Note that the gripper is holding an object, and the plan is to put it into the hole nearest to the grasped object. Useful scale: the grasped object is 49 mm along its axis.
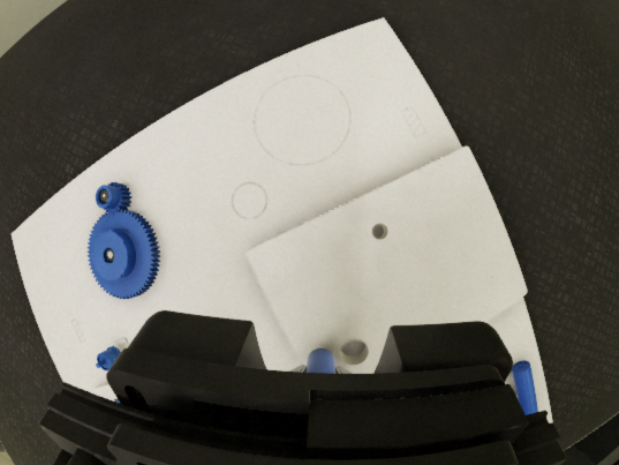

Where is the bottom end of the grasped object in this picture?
[321, 360]

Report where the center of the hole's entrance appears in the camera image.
[354, 352]

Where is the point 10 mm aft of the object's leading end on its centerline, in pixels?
[320, 367]

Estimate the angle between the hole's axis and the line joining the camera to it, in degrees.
23

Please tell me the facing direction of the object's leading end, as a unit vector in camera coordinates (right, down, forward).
[0.01, 0.07, 1.00]

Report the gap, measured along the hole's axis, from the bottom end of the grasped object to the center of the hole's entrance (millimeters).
6.5

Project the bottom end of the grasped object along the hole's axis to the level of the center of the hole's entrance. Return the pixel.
[321, 356]

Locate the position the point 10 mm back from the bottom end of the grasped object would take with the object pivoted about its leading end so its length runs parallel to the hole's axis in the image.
[320, 367]

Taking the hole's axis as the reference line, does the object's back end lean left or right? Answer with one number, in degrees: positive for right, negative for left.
1

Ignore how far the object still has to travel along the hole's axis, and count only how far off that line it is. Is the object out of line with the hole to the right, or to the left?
left

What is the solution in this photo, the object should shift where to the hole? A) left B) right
B
